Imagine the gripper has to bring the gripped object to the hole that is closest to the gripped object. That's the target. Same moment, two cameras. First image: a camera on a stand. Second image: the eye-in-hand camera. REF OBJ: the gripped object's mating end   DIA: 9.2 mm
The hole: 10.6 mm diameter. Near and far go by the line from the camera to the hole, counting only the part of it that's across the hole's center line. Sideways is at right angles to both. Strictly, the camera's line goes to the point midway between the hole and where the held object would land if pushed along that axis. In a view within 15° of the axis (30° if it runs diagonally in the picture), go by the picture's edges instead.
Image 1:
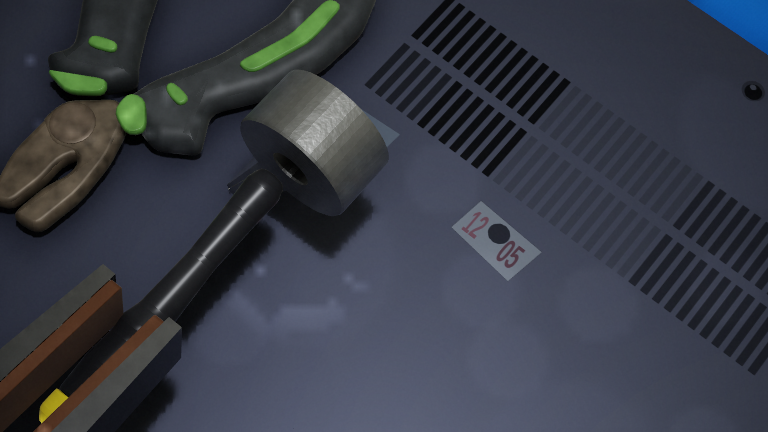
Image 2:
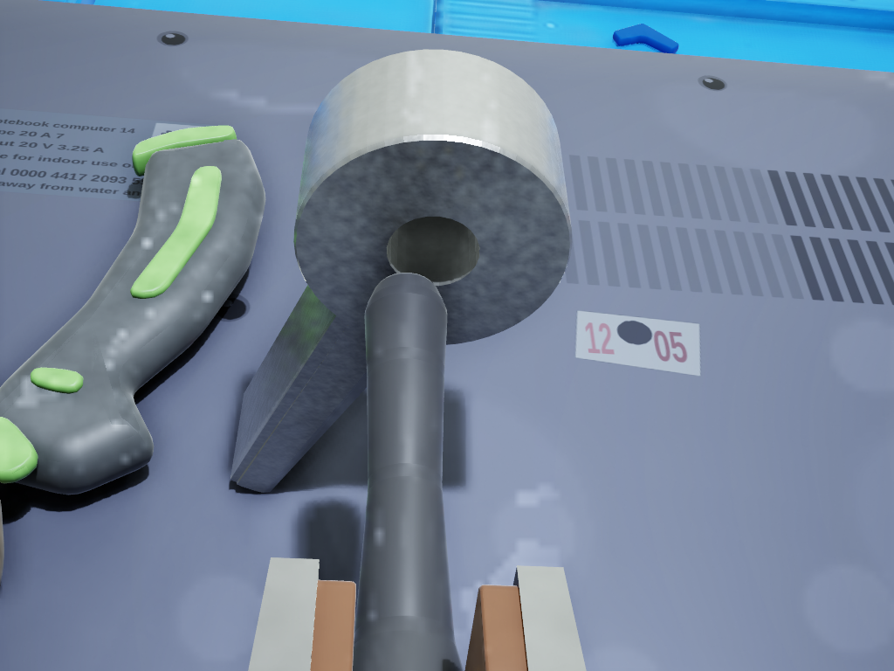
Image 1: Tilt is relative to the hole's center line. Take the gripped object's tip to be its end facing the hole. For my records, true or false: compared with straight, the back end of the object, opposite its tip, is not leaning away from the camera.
False

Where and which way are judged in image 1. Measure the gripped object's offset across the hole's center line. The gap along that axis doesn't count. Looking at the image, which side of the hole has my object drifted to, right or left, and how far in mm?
Left, 1.7 mm

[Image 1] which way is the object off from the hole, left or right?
left

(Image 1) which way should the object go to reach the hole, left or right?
right

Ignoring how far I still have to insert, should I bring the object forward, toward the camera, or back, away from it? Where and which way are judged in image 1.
I should bring it forward.

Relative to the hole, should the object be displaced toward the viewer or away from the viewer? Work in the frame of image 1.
Toward the viewer

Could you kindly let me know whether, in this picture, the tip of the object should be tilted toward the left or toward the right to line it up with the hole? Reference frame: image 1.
The tip should be tilted toward the right.

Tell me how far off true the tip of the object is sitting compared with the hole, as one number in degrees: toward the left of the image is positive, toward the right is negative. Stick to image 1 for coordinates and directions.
3°
